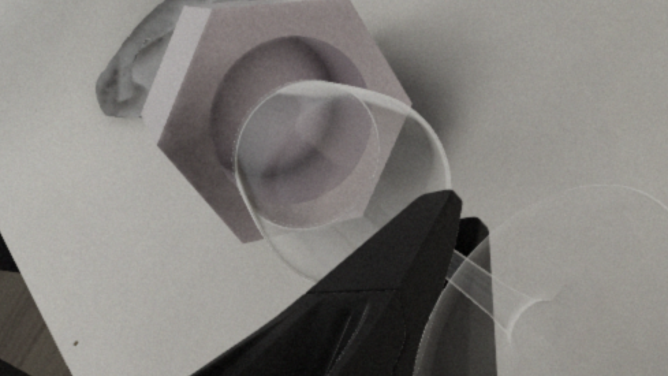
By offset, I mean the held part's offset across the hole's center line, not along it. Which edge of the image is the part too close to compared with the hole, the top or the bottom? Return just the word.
bottom
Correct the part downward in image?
No
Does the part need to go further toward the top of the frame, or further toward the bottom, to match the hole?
Further toward the top
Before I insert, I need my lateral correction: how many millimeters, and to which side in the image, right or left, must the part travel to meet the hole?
4 mm, left
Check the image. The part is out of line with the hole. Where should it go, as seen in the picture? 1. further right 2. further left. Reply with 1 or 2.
2
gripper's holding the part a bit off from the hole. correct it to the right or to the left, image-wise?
to the left
